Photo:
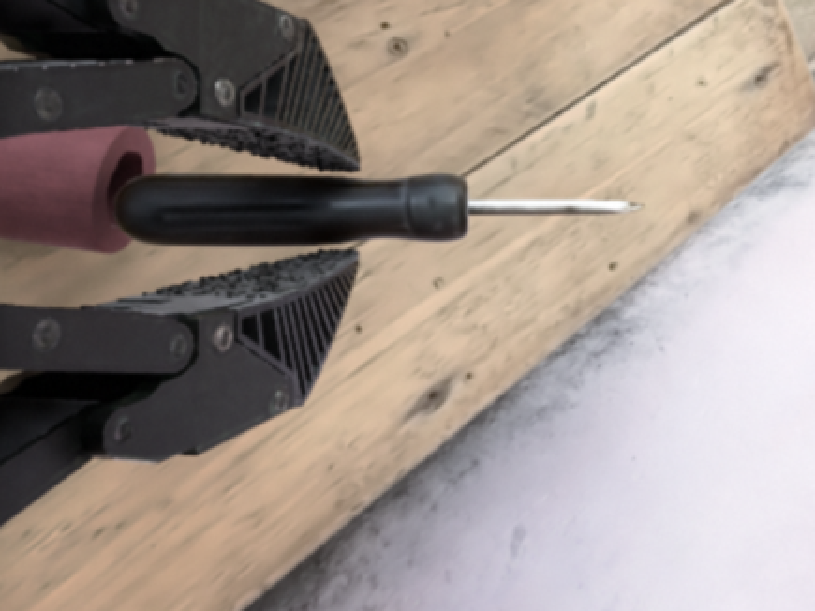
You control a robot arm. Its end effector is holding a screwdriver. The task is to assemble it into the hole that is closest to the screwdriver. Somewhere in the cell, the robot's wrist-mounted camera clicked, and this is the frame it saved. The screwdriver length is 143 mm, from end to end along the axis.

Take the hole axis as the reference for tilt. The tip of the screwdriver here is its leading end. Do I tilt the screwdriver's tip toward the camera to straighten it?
Yes.
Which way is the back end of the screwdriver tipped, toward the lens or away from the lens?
Toward the lens
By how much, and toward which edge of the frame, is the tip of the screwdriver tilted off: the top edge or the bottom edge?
10° toward the bottom edge
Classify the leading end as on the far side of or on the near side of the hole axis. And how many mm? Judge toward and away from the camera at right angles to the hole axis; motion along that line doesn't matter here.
9.5 mm to the near side
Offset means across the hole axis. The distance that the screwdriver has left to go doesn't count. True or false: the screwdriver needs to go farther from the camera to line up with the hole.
True
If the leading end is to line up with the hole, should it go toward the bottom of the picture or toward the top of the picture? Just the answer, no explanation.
Up
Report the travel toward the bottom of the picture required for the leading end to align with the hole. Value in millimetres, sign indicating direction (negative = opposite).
-5.4
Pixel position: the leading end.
(117, 208)
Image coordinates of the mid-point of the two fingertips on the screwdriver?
(337, 210)
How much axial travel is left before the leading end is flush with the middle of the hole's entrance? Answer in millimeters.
2.8 mm
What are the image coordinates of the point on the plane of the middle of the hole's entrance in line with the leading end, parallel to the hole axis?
(105, 206)
